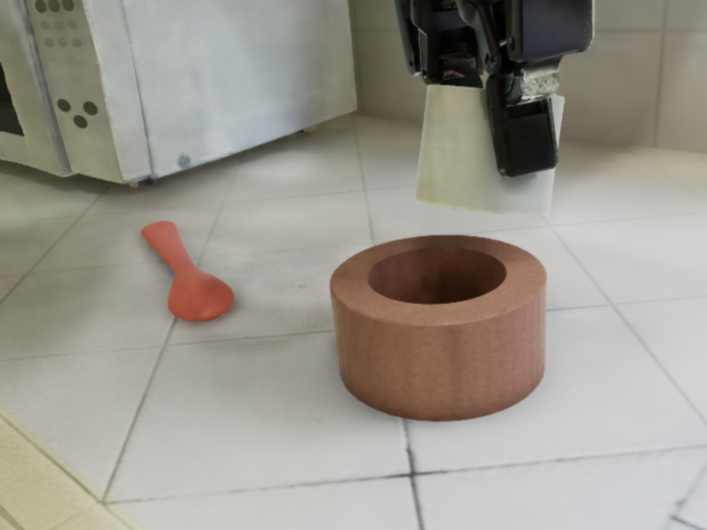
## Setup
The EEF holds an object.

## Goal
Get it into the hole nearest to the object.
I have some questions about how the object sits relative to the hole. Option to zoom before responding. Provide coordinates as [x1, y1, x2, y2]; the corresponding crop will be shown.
[260, 10, 670, 420]
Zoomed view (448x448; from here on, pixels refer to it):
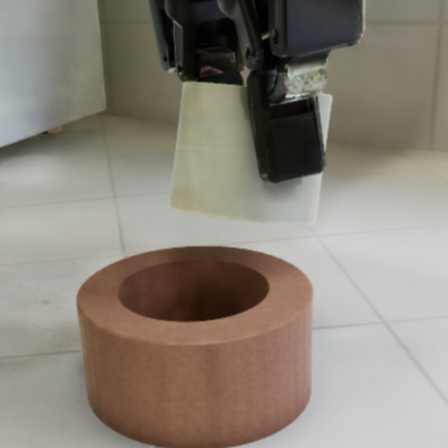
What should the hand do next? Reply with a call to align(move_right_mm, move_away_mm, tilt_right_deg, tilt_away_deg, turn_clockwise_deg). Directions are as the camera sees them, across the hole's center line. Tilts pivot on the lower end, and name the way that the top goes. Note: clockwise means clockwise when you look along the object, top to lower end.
align(-19.6, -20.6, -9, -15, 0)
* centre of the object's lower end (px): [240, 215]
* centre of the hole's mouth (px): [192, 287]
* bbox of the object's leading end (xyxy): [168, 205, 314, 225]
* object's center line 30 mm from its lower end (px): [250, 137]
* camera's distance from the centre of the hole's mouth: 30.4 cm
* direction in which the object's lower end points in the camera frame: [-0.10, 0.98, 0.17]
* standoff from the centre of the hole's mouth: 21 mm
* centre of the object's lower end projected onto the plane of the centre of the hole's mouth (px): [241, 265]
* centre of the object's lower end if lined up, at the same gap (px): [189, 235]
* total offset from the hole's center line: 28 mm
